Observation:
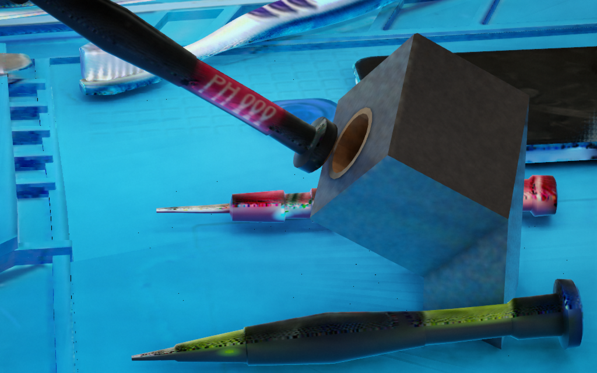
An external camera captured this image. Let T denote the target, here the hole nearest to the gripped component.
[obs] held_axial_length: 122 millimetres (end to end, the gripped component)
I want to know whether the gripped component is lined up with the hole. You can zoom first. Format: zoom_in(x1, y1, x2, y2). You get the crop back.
zoom_in(130, 20, 420, 310)
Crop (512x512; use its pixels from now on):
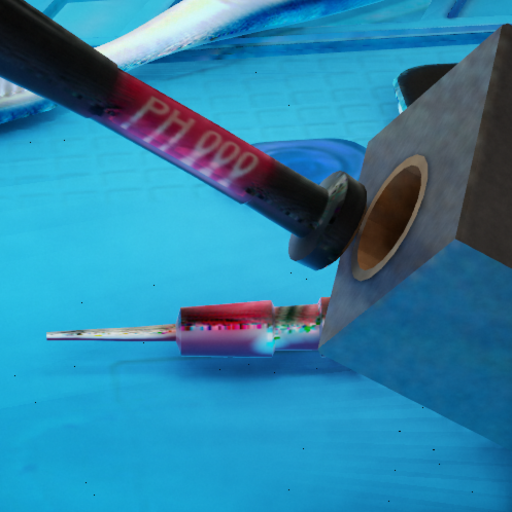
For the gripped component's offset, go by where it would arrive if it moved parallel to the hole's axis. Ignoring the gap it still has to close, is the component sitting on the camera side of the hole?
No
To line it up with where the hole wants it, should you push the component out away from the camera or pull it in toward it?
Pull in
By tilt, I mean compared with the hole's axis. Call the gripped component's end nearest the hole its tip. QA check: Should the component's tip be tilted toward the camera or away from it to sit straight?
The tip should be tilted 2° toward the camera.
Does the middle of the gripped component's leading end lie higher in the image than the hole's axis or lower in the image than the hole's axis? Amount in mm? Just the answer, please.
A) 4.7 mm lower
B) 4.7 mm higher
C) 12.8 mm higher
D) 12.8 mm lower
A
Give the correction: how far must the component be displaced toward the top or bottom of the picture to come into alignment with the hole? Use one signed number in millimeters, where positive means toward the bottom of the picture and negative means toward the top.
-4.7 mm
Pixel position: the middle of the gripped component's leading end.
(341, 229)
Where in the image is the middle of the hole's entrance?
(388, 217)
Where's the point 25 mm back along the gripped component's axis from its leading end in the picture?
(199, 146)
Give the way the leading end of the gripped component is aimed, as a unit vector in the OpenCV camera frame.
[0.81, 0.47, 0.35]
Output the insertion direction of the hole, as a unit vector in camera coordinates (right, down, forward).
[0.84, 0.44, 0.32]
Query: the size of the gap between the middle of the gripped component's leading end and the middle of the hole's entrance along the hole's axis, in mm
2.9
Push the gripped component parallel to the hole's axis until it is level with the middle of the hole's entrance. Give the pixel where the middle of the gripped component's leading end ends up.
(358, 238)
